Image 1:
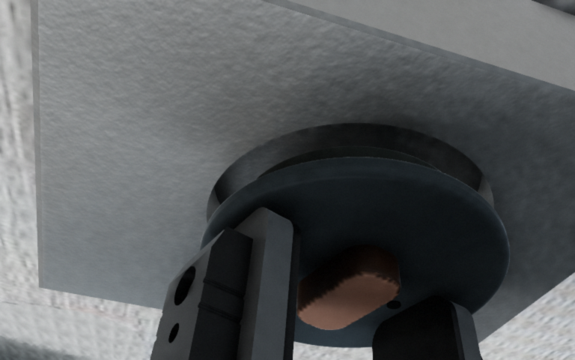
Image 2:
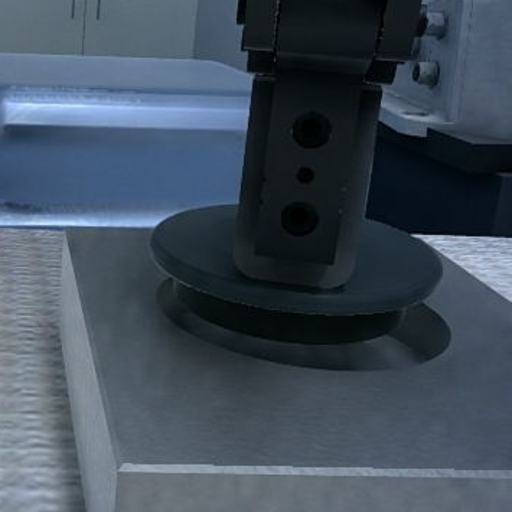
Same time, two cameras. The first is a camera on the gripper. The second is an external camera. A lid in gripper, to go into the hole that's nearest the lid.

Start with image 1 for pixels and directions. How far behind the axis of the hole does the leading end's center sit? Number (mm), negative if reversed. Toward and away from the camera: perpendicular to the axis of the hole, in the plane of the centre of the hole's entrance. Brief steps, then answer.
Image 1: leading end at (348, 228), hole at (347, 227)
Image 2: leading end at (285, 297), hole at (298, 308)
Let g be the gap along the axis, d the offset away from image 1's camera, and s the offset to the right in image 1
s ≈ 0.3 mm
In image 1 it looks 0.1 mm out along the axis: 0.8 g + 0.6 d = 0.1
In image 2 it looks -3.0 mm across the axis (right is positive): 0.71 d - 0.7 s = -3.0
Solving: g = 3.1 mm, d = -3.9 mm
Answer: -3.9
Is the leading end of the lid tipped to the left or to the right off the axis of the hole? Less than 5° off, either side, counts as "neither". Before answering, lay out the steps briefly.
Leading end at (348, 228)
10 mm back along its center line: (350, 267)
If it were straight, that would be at (350, 267)
The difference has a component of 0.4 px to the left
At about 4.95 px/mm, that's 0.4 / 4.95 = 0.1 mm
Its back end leans asin(0.1 / 10) = 1° that way, so its leading end points to the right
Answer: neither
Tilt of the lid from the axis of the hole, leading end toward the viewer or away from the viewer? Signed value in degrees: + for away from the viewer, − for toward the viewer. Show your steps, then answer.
If it were straight, the lid would be seen about 53° from end-on
It's seen about 52° from end-on
Its back end leans 53 - 52 = 1° toward the viewer, so its leading end points away from the viewer
Answer: 1
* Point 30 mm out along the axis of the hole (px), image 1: (353, 356)
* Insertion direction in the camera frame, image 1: [0.03, -0.74, 0.67]
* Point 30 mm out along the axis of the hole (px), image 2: (316, 177)
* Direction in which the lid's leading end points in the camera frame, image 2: [-0.03, 0.95, 0.30]
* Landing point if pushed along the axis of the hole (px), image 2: (284, 310)
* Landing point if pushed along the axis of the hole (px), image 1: (347, 217)
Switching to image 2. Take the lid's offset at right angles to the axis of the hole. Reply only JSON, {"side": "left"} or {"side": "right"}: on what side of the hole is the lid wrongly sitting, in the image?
{"side": "left"}
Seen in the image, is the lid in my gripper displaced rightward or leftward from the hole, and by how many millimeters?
Leftward, 3.0 mm
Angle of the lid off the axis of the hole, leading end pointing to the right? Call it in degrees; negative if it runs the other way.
1
